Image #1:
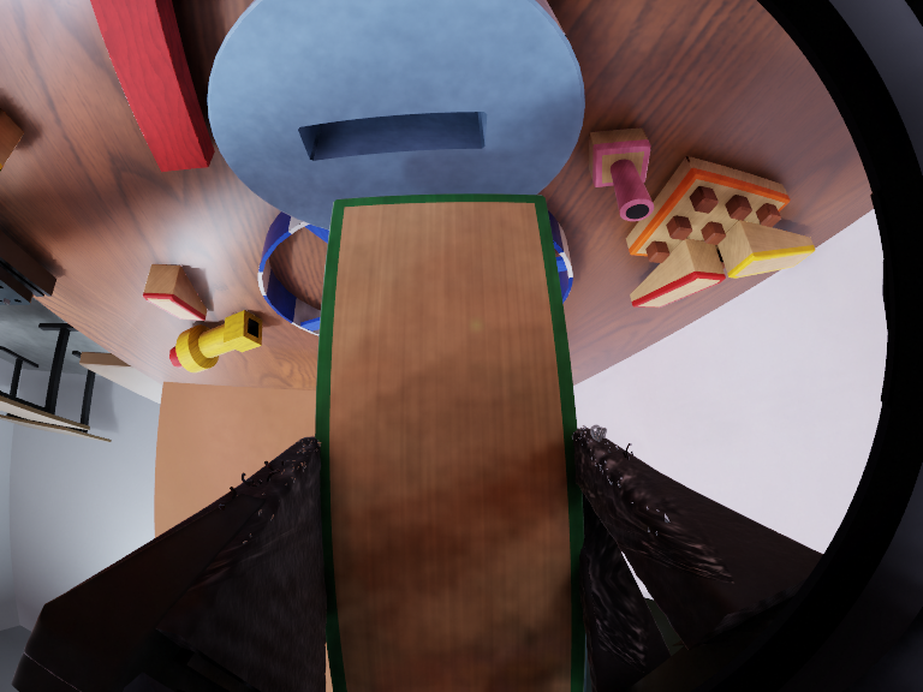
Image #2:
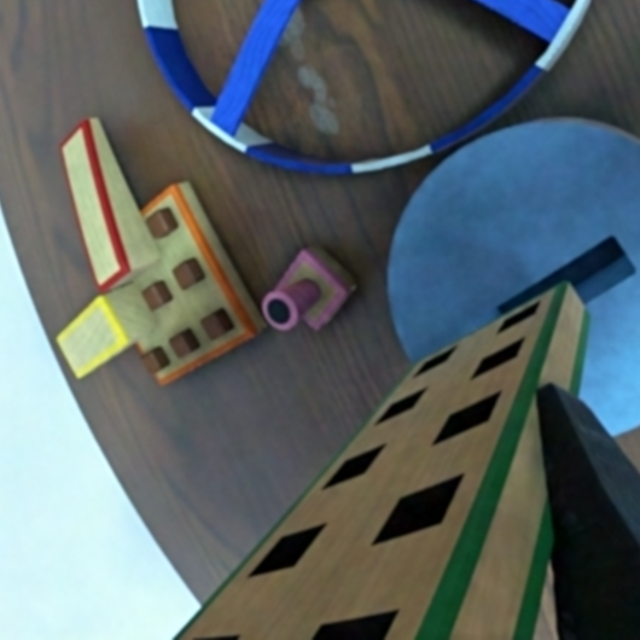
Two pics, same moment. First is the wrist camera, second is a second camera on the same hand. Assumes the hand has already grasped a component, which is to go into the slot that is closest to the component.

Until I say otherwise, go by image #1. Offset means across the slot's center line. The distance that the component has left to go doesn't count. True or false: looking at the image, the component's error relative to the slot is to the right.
True
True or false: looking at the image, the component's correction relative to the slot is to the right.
False
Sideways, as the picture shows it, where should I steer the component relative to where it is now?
Further left
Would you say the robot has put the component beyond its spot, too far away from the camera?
Yes
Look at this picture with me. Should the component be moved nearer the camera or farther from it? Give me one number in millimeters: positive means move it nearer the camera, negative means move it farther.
+2.3 mm
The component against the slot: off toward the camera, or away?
away
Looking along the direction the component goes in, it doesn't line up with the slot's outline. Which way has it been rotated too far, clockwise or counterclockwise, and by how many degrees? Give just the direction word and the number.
clockwise 2
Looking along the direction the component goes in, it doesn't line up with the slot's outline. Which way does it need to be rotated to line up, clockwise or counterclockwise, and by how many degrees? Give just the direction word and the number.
counterclockwise 2
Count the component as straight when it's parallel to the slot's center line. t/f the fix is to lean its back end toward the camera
true
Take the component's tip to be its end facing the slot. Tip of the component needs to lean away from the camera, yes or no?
Yes
